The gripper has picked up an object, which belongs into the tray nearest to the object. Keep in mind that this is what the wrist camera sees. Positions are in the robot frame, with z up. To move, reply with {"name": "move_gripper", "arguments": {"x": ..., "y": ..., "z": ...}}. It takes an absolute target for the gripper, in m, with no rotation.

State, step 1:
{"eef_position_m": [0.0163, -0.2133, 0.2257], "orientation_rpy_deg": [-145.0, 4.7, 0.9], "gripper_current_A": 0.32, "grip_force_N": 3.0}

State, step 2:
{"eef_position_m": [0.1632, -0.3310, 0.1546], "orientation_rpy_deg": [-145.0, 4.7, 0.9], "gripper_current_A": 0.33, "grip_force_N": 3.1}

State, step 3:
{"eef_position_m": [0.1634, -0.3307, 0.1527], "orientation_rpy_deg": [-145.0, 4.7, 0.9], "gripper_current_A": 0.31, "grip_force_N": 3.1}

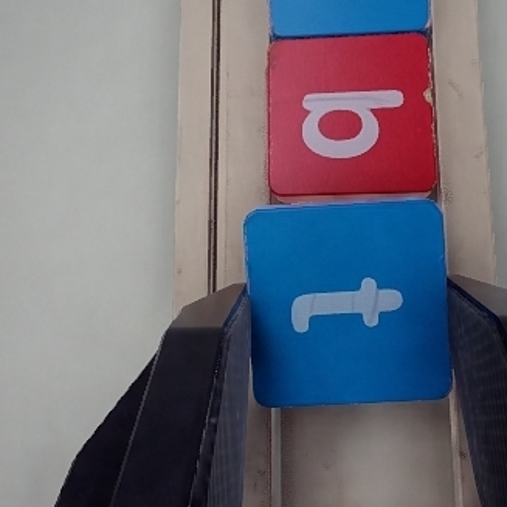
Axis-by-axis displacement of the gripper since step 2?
[0.0002, 0.0003, -0.0019]

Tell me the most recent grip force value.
3.1 N
